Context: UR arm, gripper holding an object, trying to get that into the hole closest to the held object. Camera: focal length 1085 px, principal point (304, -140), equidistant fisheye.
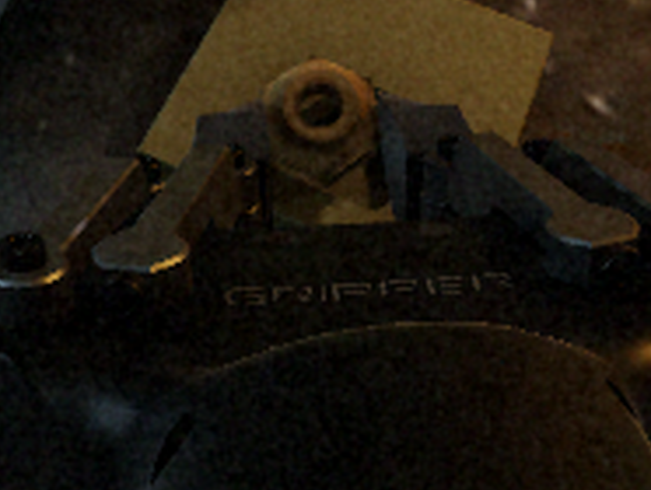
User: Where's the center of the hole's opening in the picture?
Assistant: (364, 143)
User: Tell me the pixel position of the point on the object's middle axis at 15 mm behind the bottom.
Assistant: (320, 109)
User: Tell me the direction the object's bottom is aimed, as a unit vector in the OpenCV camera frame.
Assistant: [-0.02, 0.50, 0.86]
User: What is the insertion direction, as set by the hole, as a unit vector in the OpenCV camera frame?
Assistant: [-0.10, 0.67, 0.74]
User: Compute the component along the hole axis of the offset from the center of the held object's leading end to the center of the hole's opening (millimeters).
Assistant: 3.4 mm
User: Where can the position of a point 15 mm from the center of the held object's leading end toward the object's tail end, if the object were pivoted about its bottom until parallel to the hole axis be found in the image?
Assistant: (326, 96)
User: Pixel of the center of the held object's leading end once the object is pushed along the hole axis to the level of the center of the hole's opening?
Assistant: (316, 136)
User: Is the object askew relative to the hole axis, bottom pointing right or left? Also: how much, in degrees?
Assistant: Right, 2 degrees
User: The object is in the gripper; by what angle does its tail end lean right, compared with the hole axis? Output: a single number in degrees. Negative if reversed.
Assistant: -2
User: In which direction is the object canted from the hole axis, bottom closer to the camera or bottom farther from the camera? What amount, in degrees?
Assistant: Farther, 13 degrees
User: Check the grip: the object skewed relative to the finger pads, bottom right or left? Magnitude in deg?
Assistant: 0 degrees
